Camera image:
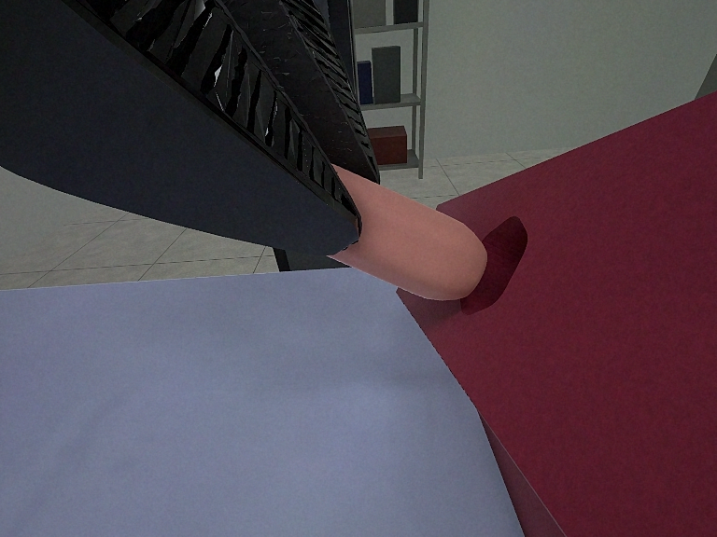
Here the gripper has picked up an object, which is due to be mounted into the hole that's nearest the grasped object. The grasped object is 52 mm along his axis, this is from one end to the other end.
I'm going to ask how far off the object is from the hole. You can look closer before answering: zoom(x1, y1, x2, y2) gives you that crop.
zoom(330, 150, 590, 410)
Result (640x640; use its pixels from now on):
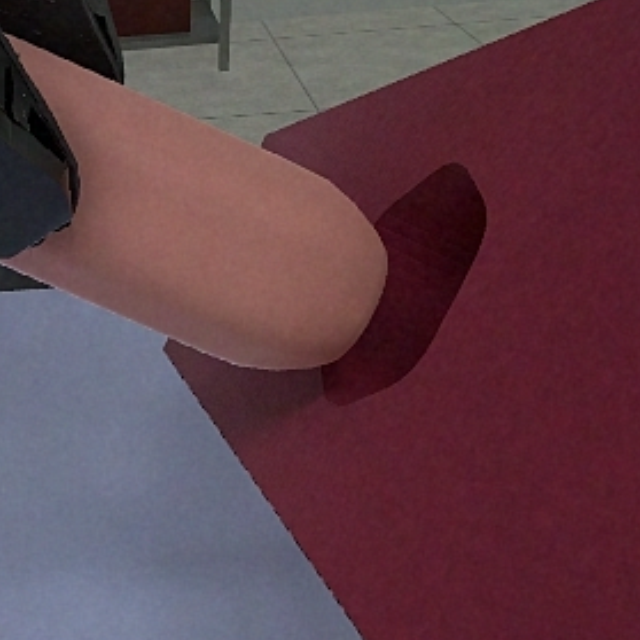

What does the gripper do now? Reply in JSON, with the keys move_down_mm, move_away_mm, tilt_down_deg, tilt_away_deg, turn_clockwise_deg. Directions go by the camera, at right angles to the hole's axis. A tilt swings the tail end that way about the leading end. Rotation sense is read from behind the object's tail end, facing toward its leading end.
{"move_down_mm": -3.4, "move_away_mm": -1.9, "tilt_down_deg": -1, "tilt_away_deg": 0, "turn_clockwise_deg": 0}

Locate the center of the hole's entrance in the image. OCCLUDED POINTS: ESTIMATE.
(390, 285)

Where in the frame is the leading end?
(351, 304)

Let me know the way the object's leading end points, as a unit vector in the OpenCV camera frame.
[0.92, 0.40, 0.04]

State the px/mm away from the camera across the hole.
4.2

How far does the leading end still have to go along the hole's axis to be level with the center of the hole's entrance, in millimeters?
2 mm

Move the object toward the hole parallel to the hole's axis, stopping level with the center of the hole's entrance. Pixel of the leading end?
(367, 312)

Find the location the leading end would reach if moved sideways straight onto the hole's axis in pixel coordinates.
(374, 277)

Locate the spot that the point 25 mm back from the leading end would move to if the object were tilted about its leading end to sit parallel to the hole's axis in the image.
(128, 199)
